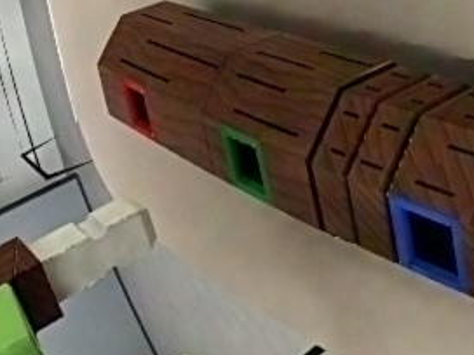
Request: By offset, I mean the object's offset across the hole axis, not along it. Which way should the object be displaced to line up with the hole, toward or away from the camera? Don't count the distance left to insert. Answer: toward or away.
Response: toward
